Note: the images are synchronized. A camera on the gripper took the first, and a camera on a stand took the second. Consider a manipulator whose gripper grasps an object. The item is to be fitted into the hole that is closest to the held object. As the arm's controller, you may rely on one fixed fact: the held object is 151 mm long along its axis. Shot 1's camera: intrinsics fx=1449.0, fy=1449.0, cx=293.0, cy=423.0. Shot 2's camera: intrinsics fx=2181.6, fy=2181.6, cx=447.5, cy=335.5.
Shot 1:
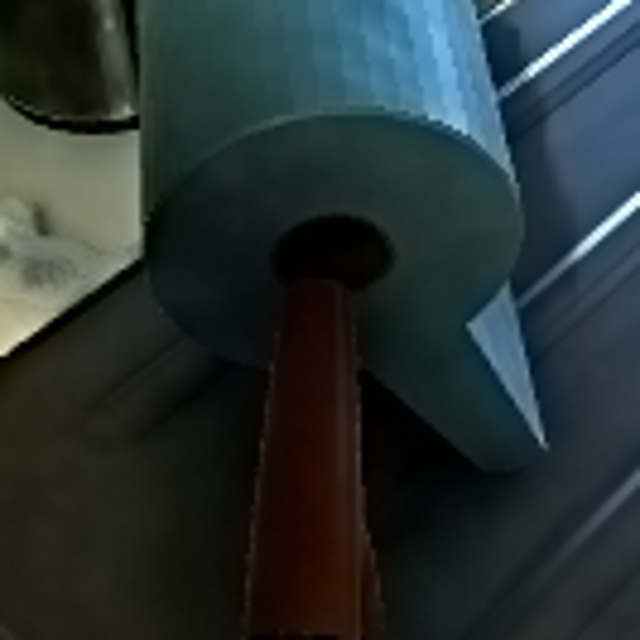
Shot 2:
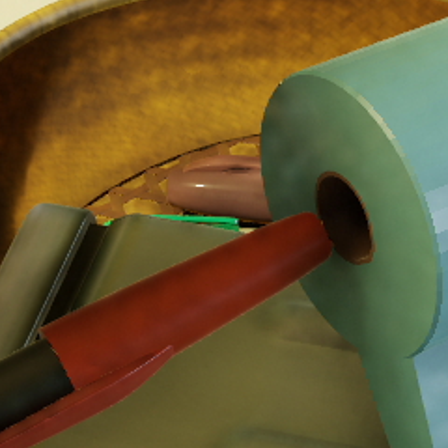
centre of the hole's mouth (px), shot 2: (344, 219)
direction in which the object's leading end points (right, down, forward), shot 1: [0.05, -0.92, 0.38]
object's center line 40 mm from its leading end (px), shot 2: (37, 379)
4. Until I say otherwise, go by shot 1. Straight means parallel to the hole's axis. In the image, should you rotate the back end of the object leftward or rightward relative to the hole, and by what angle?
Rightward, 8°
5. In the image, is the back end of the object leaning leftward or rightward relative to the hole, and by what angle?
Leftward, 8°
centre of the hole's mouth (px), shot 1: (333, 257)
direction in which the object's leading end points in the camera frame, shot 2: [0.85, -0.46, 0.26]
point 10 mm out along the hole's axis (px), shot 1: (343, 332)
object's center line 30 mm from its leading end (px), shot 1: (305, 574)
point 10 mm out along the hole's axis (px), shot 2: (278, 246)
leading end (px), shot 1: (317, 291)
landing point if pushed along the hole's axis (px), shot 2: (335, 226)
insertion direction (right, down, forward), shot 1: [-0.08, -0.80, 0.59]
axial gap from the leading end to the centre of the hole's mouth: 2 mm
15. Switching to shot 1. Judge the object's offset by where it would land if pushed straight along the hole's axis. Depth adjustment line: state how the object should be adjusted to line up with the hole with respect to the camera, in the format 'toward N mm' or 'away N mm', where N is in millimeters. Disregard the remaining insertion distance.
toward 2 mm
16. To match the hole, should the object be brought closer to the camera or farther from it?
Closer
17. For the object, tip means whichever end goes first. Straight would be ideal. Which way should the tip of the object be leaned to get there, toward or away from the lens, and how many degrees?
Away from the lens, 13°
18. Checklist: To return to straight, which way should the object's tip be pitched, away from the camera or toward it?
The tip should be pitched 13° away from the camera.
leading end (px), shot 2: (320, 232)
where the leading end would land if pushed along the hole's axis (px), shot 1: (315, 274)
